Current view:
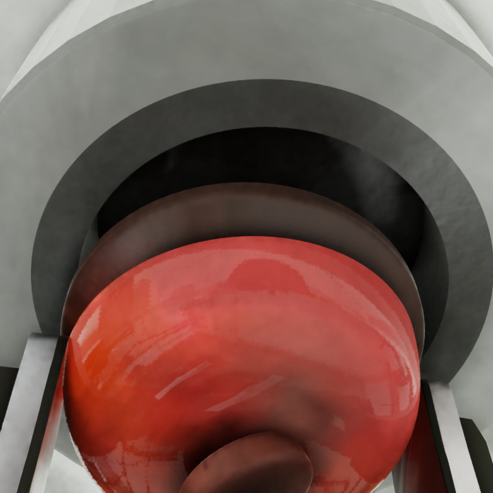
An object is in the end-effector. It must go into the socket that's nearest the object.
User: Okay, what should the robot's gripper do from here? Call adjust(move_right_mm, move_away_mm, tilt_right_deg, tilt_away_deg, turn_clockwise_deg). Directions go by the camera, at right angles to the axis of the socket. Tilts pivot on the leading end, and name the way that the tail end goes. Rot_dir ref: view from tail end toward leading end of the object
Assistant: adjust(4.2, -6.9, 0, -2, 0)
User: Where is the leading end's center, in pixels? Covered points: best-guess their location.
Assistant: (244, 336)
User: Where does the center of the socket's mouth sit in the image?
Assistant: (264, 297)
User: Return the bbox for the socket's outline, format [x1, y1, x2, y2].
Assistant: [77, 127, 447, 434]
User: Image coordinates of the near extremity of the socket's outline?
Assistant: (262, 126)
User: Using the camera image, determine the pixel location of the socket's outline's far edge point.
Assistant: (265, 434)
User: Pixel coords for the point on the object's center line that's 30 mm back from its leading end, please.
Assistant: (245, 447)
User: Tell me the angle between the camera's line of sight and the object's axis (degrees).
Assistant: 40°
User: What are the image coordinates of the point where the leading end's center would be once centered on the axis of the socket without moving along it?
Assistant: (264, 308)
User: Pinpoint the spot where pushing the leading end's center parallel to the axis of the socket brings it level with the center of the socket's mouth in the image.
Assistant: (244, 325)
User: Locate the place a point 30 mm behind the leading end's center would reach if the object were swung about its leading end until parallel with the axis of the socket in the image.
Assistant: (244, 441)
